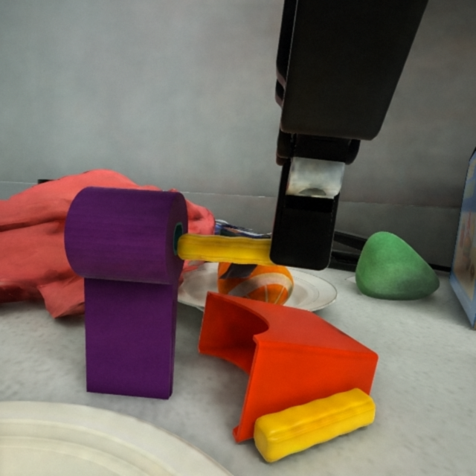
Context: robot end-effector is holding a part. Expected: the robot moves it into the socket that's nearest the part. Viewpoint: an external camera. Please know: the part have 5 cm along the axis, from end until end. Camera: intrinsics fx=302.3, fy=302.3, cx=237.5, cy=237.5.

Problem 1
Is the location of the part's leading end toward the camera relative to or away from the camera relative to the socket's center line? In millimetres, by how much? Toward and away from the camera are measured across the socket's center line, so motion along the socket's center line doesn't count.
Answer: 1.8 mm toward
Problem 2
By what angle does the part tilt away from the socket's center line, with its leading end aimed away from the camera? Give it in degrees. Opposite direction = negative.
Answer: +3
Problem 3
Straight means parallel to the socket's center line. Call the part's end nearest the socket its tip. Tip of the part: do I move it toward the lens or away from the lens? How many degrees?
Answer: Toward the lens, 3°
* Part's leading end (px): (180, 245)
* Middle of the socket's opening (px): (178, 238)
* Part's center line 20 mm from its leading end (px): (227, 249)
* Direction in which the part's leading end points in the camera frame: [-0.99, -0.07, 0.10]
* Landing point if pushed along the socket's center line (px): (176, 245)
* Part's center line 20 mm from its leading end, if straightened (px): (227, 249)
